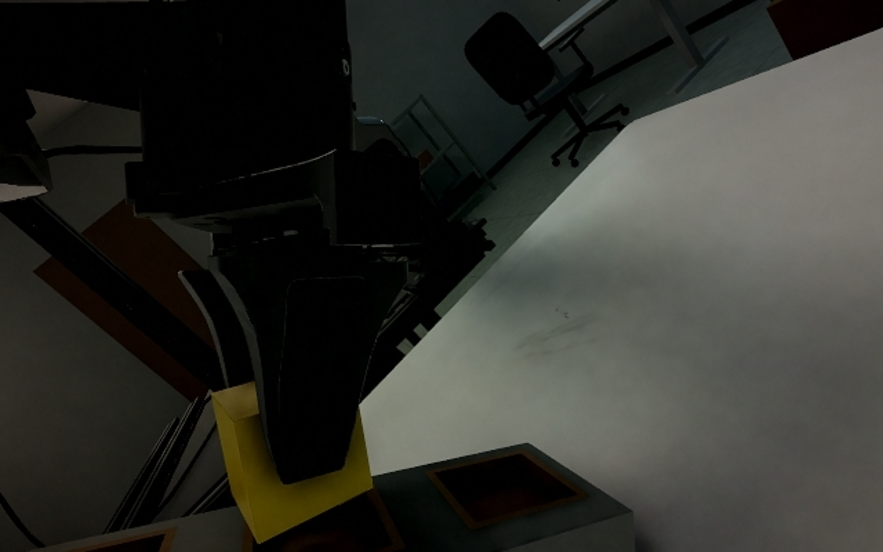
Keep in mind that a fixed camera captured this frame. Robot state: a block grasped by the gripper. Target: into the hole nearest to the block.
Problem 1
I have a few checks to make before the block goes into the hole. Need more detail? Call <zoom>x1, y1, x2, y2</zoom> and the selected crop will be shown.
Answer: <zoom>200, 272, 480, 552</zoom>
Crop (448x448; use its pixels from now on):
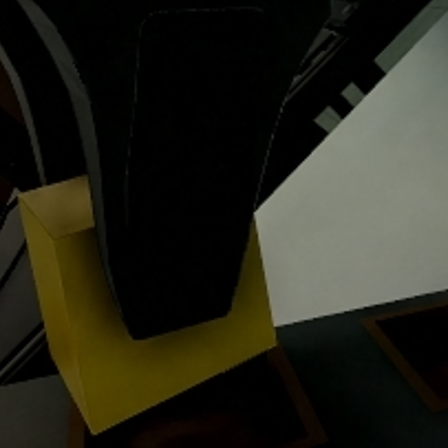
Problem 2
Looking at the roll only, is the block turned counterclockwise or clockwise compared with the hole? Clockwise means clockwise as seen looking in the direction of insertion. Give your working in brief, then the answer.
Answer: Across its leading end, its midline runs from [69, 391] to [240, 314]
Matched to the hole, that would run from [67, 380] to [246, 322]
So it's rolled about 14° counterclockwise
=> Counterclockwise
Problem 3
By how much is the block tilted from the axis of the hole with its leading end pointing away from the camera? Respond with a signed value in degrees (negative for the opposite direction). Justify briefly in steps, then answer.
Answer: Leading end at [160, 350]
10 mm back along its center line: [152, 309]
If it were straight, that would be at [157, 307]
The difference has a component of 0.9 px toward the camera
At about 1.74 px/mm, that's 0.9 / 1.74 = 0.5 mm
Its rear end leans asin(0.5 / 10) = 3° that way, so its leading end points away from the camera
=> 3
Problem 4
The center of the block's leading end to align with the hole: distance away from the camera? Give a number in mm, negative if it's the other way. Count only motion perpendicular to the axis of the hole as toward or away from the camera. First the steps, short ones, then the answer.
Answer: Leading end at [160, 350], hole at [189, 409]
Gap along the axis ≈ 13.2 mm
Pushed straight in, it lands at [164, 407]
Its miss has a component of 7.9 px away from the camera
Scale that way ≈ 2.3 px/mm
Offset = 7.9 / 2.3 = 3.4 mm
=> -3.4
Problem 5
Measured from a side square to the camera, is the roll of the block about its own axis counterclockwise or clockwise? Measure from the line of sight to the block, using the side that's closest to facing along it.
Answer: Counterclockwise
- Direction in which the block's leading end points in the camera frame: [0.14, 0.98, 0.11]
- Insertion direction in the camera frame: [0.06, 1.00, 0.03]
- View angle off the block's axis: 63°
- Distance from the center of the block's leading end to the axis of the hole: 6.4 mm
